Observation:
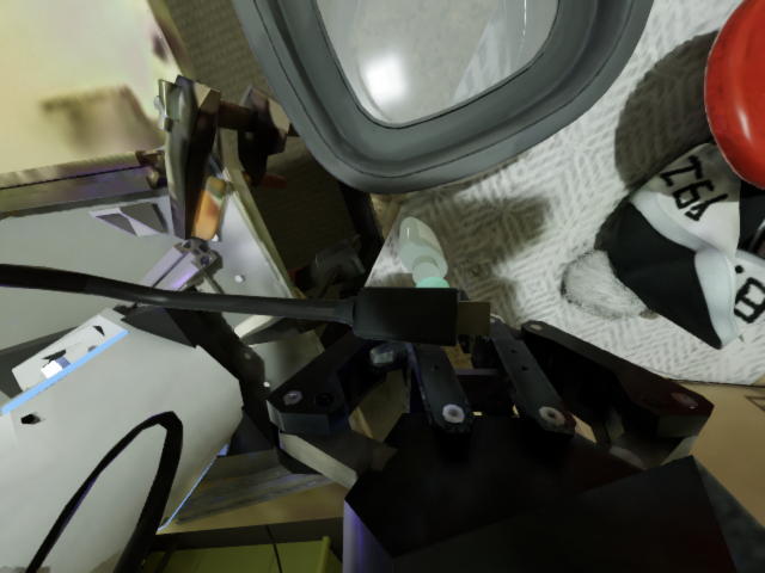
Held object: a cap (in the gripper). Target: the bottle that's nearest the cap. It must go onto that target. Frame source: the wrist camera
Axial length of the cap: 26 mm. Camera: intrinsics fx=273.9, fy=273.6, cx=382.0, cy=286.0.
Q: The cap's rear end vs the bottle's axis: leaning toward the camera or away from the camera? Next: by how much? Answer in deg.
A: away, 15.8 degrees
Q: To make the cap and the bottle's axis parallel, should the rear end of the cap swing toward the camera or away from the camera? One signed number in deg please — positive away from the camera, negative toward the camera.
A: -15.8
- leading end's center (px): (431, 289)
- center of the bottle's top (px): (425, 275)
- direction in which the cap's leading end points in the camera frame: [0.00, -0.67, 0.74]
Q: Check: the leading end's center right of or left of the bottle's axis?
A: right
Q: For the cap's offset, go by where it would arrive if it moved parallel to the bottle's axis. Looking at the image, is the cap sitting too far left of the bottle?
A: No
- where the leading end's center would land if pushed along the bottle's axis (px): (431, 285)
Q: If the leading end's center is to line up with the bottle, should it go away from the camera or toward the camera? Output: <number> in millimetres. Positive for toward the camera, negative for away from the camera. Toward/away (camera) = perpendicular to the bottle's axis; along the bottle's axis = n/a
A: +9
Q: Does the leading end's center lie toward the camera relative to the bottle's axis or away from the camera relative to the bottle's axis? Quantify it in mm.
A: away, 9 mm
